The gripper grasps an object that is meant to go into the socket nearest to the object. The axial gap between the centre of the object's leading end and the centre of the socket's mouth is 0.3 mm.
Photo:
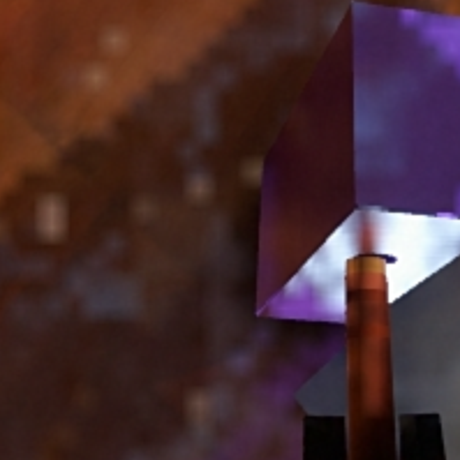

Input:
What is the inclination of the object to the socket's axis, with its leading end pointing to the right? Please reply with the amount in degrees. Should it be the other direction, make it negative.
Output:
-1
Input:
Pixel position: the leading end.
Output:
x=365, y=260
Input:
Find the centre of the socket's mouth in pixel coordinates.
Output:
x=374, y=259
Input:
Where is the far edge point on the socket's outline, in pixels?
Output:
x=374, y=266
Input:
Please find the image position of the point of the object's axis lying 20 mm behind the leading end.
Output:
x=370, y=377
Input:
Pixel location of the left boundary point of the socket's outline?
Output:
x=350, y=259
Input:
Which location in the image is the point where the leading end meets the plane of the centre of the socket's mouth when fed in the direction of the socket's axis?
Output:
x=365, y=258
